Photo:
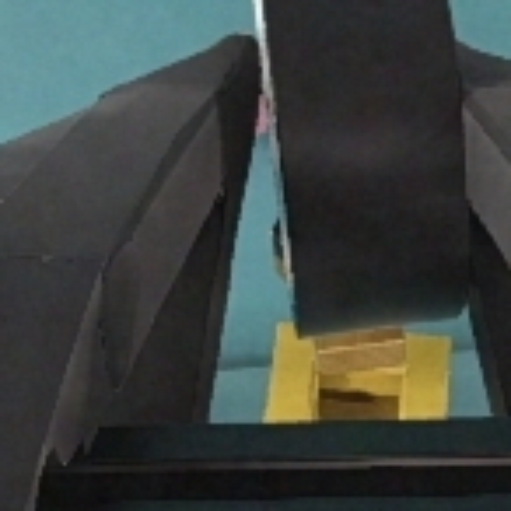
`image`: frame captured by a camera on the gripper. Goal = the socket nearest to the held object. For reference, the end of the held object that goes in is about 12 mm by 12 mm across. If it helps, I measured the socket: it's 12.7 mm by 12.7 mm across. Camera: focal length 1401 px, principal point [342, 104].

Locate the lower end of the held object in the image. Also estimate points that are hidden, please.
[355, 340]
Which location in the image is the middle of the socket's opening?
[356, 406]
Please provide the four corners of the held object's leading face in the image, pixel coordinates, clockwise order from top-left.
[312, 312], [388, 302], [400, 369], [321, 380]
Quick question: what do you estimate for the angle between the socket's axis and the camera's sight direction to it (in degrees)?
27
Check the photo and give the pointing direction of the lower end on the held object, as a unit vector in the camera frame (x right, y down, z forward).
[0.02, 0.65, 0.76]
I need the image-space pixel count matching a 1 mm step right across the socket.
6.9
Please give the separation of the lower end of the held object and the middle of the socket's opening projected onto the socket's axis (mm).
12
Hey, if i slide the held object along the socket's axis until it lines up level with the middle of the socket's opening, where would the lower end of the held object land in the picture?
[354, 381]
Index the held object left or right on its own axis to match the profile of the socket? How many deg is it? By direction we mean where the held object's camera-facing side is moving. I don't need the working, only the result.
13° left
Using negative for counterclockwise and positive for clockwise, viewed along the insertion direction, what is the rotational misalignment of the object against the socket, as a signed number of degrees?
-13°
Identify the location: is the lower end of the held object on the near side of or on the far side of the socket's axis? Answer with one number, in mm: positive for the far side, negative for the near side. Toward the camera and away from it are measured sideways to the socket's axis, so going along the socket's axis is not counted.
4
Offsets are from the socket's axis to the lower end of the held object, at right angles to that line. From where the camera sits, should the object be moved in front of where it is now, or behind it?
in front
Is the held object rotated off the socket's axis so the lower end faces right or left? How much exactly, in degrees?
1° right
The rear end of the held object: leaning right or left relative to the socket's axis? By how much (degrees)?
1° left
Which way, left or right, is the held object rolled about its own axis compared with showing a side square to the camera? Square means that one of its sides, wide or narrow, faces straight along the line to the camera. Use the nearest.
Right
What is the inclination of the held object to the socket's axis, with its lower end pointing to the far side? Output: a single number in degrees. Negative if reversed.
-1
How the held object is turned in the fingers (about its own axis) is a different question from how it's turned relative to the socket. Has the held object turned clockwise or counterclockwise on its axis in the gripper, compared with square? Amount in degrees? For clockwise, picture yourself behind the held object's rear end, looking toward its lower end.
7° counterclockwise
